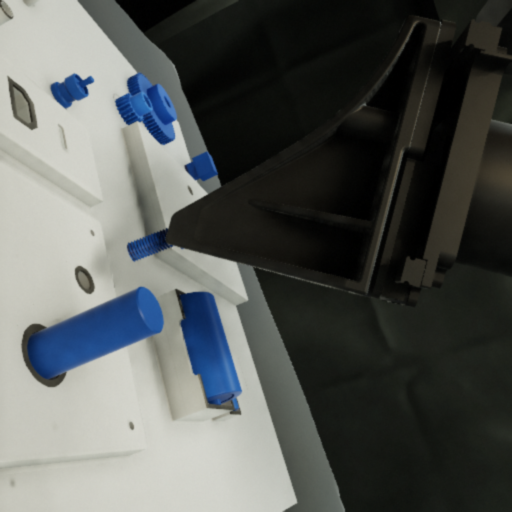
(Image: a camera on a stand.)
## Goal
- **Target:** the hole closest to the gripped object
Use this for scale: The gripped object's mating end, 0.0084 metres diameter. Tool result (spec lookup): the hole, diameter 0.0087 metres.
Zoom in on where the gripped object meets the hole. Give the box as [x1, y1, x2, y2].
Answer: [60, 190, 190, 320]
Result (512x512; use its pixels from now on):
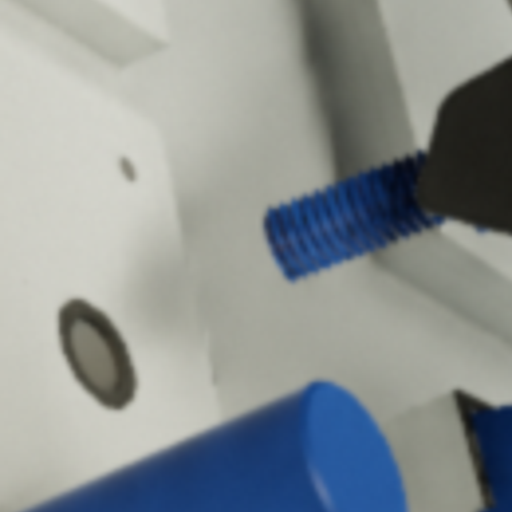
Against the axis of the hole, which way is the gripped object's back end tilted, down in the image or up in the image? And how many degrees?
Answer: down, 3 degrees
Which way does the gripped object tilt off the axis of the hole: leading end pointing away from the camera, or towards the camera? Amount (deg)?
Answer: towards, 8 degrees
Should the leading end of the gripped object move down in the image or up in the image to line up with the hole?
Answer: down
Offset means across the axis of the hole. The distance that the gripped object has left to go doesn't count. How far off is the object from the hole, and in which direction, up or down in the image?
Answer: 2.5 mm up
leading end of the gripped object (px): (279, 245)
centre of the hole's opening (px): (98, 354)
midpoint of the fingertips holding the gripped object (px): (446, 152)
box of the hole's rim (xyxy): [71, 316, 123, 392]
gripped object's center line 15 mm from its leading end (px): (412, 194)
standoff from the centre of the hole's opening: 23.7 mm
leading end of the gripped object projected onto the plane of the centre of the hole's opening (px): (89, 332)
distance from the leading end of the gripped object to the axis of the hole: 2.5 mm
